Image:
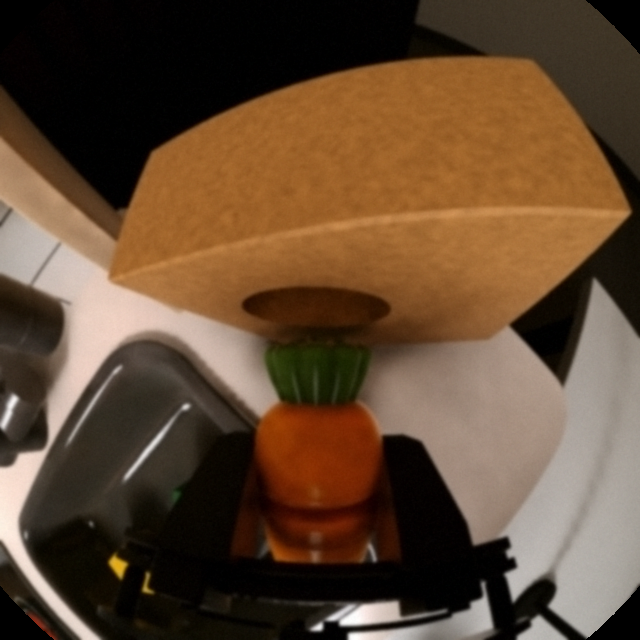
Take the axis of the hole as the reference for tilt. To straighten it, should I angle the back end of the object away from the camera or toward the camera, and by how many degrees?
Toward the camera, 4.1 degrees

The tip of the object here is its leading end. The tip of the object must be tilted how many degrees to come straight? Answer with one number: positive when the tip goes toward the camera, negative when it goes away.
-4.1°

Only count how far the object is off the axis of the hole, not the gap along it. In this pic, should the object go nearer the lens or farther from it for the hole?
Nearer

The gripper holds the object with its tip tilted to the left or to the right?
The tip is tilted to the left.
